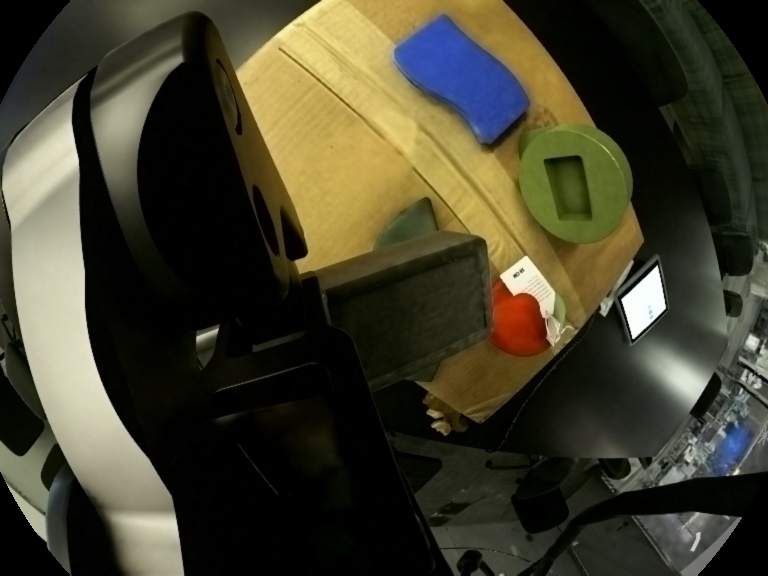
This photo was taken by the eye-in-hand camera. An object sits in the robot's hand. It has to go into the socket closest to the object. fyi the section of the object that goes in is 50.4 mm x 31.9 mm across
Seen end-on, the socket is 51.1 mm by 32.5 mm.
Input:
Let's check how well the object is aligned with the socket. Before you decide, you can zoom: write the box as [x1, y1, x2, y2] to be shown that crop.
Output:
[310, 70, 660, 420]
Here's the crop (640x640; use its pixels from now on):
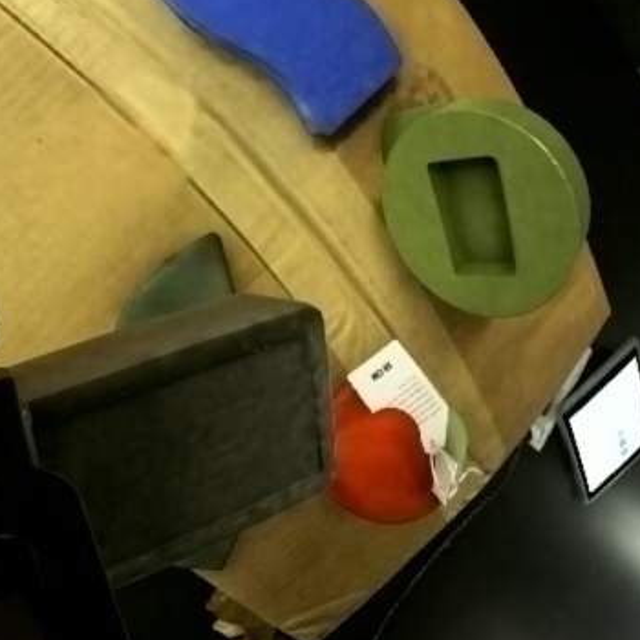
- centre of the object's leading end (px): [299, 385]
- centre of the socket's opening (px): [474, 218]
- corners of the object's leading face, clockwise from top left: [252, 292], [325, 305], [343, 482], [278, 444]
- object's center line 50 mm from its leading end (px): [125, 456]
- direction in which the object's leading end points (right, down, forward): [0.91, -0.34, 0.26]
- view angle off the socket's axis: 29°
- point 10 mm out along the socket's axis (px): [466, 227]
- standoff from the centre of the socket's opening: 124 mm
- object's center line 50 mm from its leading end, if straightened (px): [159, 506]
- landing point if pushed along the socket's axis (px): [470, 222]
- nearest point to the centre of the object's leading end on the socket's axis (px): [303, 382]

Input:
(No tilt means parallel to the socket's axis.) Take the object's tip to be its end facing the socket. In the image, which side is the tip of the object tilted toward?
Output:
Right

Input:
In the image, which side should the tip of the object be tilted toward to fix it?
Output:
Left

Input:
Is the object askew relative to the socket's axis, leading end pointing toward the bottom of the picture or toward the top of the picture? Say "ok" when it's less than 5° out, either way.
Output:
ok

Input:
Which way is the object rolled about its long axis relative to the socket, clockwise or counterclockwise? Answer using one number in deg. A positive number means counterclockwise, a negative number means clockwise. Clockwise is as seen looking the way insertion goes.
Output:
-1

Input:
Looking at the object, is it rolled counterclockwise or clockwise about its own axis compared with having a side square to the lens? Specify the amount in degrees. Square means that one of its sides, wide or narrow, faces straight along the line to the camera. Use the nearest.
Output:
clockwise, 27°

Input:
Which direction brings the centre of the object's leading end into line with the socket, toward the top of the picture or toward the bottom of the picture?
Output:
up
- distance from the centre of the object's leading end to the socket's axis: 3 mm
